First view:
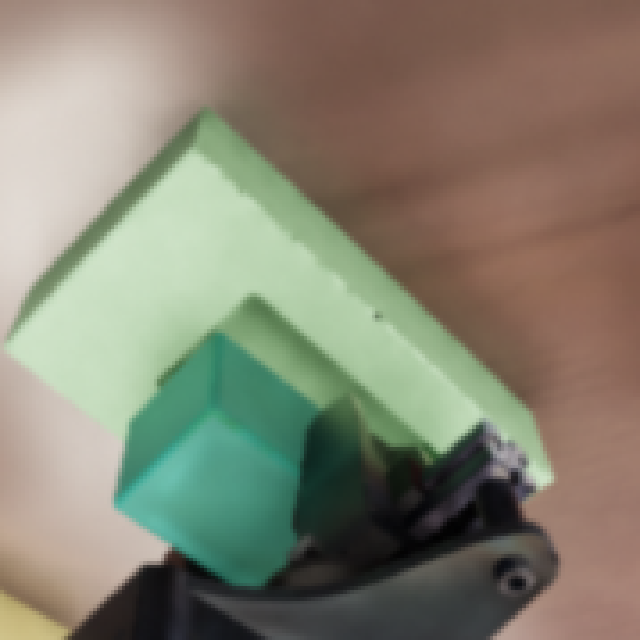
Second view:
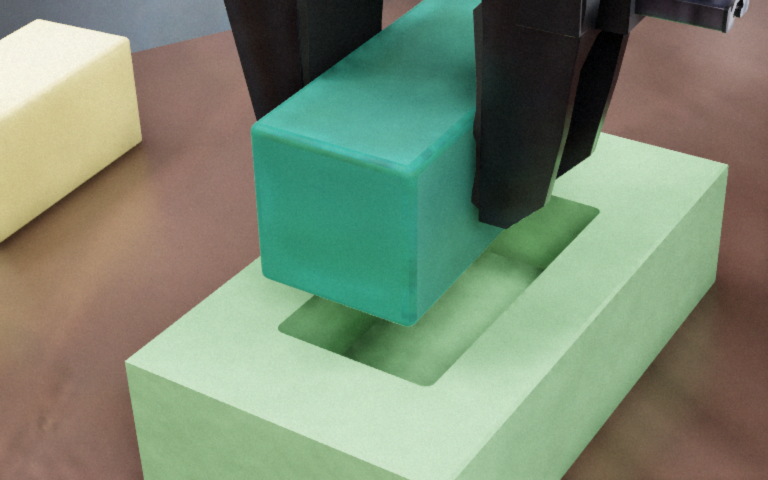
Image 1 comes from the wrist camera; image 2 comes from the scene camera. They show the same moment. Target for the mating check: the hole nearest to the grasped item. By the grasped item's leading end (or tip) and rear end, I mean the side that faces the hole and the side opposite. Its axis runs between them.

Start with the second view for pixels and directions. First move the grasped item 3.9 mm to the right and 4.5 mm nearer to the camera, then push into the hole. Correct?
Not yet. Turn the grasped item 2 degrees clockwise, as seen from its rear end. Then make that move, and push it straight in.
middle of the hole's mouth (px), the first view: (309, 428)
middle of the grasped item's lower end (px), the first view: (284, 459)
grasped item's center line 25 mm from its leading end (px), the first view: (287, 535)
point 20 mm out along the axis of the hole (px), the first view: (311, 485)
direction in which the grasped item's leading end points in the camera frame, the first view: [-0.07, -0.55, 0.83]
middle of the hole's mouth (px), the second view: (447, 266)
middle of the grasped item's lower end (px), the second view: (425, 216)
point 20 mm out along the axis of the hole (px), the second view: (447, 166)
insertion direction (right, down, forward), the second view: [0.03, 0.84, 0.54]
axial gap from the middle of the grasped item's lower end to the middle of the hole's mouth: 7.5 mm
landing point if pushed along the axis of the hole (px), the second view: (425, 252)
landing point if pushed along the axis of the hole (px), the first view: (285, 438)

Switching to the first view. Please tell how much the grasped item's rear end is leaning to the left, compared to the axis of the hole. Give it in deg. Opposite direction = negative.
-1

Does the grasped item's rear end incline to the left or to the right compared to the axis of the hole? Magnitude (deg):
right, 1 degree
